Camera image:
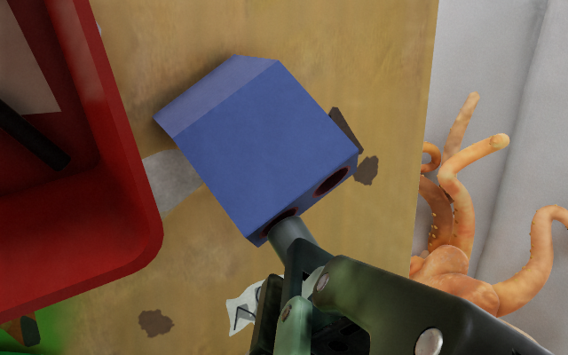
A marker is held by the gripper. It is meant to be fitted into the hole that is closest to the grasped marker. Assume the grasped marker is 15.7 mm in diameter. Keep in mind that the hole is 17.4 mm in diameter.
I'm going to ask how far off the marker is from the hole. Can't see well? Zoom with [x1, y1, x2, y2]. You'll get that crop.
[230, 160, 330, 260]
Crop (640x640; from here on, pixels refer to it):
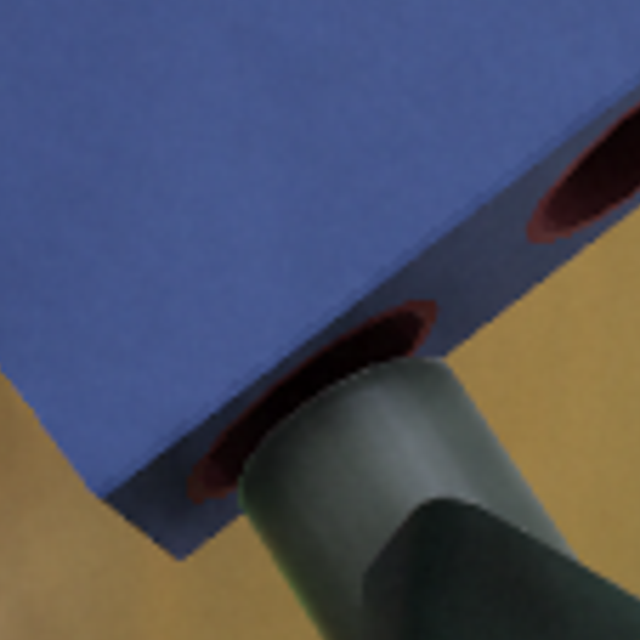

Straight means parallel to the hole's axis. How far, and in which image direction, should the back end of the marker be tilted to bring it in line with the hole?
5° to the right

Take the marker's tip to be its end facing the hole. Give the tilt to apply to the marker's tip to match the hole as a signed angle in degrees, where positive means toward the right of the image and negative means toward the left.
-5°

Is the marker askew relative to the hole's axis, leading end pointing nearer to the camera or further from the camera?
further

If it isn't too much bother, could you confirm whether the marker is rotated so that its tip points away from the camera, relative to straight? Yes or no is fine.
Yes

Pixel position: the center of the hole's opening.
x=313, y=401

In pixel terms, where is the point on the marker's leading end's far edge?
x=357, y=450

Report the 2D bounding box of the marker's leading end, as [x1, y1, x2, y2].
[226, 343, 442, 494]

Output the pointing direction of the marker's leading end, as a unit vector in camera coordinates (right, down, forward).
[-0.52, -0.76, 0.39]

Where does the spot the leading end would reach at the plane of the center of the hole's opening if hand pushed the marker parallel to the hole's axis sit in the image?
x=318, y=397

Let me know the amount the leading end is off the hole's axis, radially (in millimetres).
0
